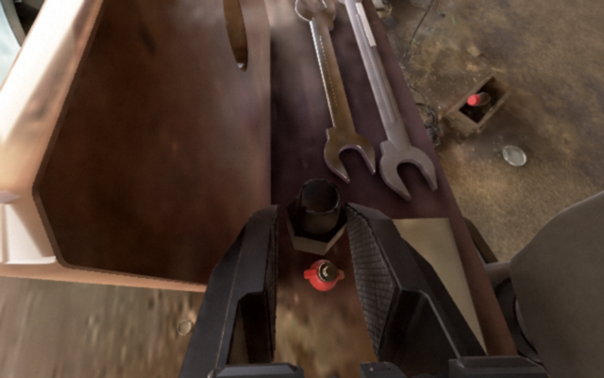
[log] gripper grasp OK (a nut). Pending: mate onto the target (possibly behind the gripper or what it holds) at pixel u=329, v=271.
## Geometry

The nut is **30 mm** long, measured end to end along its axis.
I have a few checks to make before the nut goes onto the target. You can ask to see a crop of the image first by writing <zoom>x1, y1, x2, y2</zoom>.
<zoom>260, 180, 370, 290</zoom>
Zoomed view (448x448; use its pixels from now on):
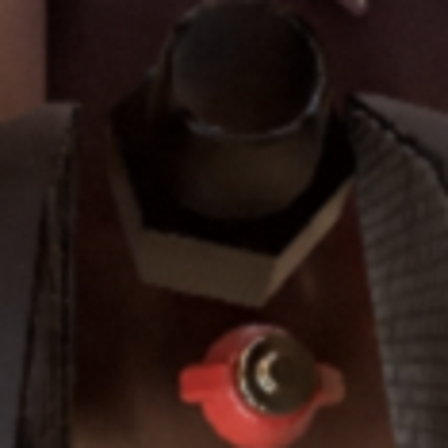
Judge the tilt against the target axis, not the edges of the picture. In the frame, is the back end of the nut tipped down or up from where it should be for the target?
up
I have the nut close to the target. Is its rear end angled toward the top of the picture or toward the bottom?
Top
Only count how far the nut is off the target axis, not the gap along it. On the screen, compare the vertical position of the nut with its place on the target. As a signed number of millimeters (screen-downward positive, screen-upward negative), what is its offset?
-13.8 mm
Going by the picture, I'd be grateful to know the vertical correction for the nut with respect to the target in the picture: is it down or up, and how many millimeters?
Down, 13.8 mm
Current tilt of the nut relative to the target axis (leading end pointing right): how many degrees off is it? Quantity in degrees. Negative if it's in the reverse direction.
2
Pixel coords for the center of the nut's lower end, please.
(219, 200)
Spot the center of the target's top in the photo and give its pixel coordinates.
(282, 370)
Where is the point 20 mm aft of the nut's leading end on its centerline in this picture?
(235, 118)
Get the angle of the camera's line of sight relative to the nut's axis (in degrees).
22
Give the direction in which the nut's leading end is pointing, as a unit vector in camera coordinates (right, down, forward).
[-0.04, 0.51, 0.86]
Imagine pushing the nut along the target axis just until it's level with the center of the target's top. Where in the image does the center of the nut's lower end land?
(190, 266)
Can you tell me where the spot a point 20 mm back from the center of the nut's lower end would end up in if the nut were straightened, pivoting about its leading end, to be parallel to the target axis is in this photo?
(244, 143)
